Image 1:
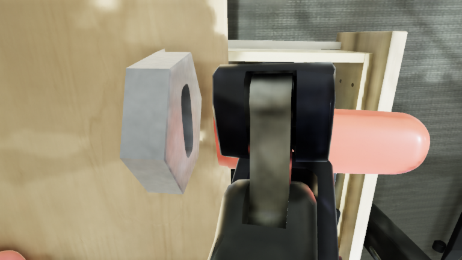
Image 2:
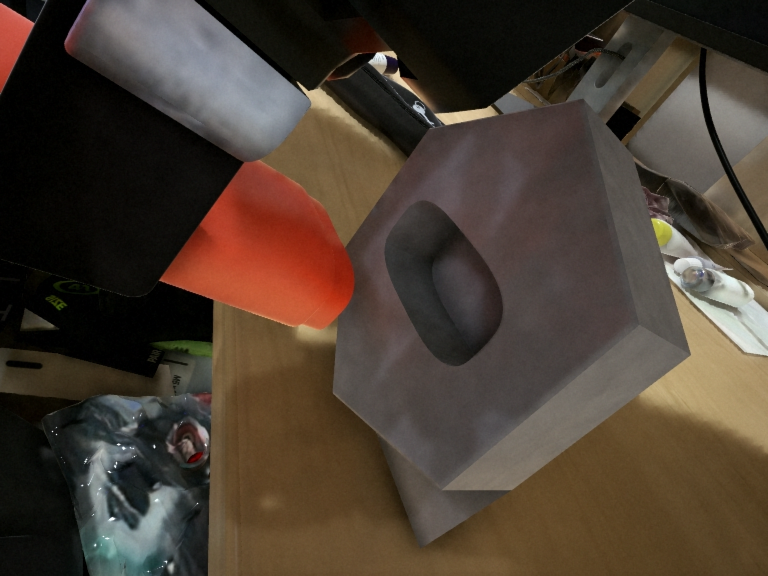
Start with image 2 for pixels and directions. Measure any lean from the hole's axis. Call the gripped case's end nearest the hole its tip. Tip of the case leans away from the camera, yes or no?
Yes

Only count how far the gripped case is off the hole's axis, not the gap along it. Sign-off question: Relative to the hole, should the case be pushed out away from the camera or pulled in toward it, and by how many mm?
In toward the camera, 24 mm

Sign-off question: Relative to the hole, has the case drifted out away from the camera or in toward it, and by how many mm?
Out away from the camera, 24 mm

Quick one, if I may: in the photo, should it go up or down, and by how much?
Up, 7 mm

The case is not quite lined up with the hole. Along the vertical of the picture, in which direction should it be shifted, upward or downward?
Upward

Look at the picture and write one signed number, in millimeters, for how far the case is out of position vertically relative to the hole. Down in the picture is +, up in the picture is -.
+7 mm

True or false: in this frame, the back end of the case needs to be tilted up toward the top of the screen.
False

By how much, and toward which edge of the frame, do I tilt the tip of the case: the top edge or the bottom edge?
5° toward the top edge

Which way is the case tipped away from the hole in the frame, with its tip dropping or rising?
dropping
